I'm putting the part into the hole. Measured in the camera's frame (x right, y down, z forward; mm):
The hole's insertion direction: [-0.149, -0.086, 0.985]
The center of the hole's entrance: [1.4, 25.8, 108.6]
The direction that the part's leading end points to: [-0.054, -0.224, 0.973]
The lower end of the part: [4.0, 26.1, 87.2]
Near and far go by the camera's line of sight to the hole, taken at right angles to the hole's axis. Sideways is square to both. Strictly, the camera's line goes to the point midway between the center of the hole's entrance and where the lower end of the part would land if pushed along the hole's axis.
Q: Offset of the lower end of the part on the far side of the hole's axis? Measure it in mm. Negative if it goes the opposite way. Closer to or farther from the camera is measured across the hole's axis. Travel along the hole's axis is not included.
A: -1.7

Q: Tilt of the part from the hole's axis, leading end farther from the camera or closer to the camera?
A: Closer

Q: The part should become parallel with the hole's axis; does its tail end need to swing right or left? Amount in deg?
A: 8 deg right
